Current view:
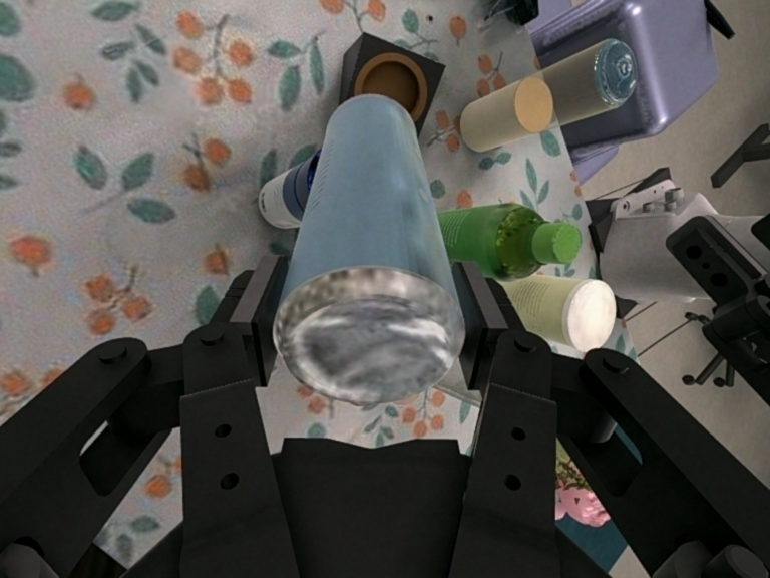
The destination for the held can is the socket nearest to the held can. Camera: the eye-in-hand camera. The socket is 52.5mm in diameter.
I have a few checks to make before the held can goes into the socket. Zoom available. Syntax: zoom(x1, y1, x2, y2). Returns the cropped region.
zoom(150, 10, 580, 440)
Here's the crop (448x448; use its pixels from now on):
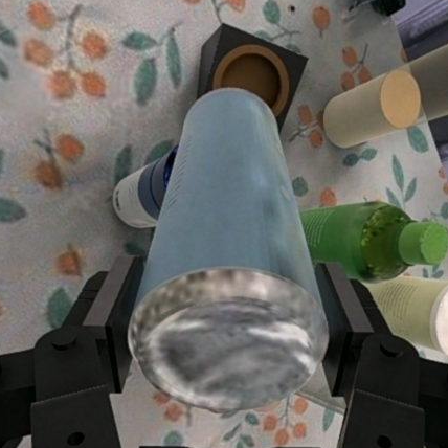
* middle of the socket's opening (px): (251, 88)
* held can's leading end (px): (230, 138)
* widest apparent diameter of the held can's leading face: 95 px
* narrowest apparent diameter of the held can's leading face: 94 px
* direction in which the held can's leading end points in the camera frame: [-0.02, -0.67, 0.74]
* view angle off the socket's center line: 8°
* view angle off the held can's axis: 22°
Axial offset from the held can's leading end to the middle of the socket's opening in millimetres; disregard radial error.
Hard to tell from nearly end-on: about 121 to 161 mm. A side view would help.
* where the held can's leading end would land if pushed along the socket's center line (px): (228, 92)
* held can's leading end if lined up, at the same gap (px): (265, 132)
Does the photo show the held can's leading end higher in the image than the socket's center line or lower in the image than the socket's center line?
lower
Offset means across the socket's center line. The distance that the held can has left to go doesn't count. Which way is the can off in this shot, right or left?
It's off to the left.
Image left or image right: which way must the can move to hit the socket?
Image right
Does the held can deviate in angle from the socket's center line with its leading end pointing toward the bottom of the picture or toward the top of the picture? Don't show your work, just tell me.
up
